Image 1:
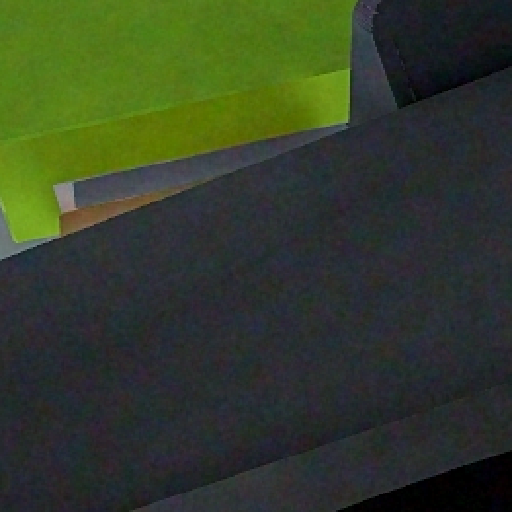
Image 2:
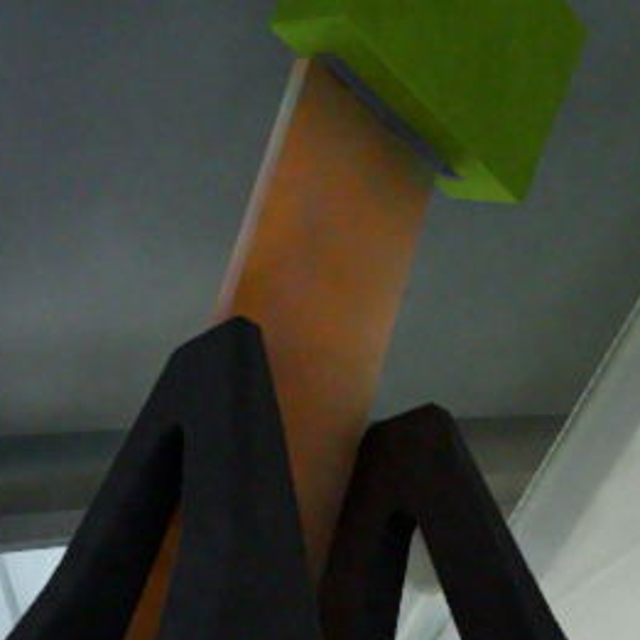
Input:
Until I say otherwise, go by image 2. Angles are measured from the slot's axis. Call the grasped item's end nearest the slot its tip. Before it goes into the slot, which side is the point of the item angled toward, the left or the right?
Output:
It's angled toward the left.

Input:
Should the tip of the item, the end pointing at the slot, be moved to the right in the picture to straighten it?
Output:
Yes

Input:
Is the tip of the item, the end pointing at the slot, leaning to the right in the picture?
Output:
No

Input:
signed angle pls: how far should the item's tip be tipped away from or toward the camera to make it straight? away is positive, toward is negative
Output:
-6°

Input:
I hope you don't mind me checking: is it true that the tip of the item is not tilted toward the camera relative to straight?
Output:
Yes

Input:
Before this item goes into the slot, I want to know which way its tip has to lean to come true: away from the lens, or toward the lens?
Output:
Toward the lens

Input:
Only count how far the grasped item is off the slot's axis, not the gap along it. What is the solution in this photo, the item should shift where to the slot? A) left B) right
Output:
B

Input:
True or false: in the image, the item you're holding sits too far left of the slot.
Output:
True

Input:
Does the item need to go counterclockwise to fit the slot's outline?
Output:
No

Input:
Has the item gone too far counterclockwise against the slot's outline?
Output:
Yes
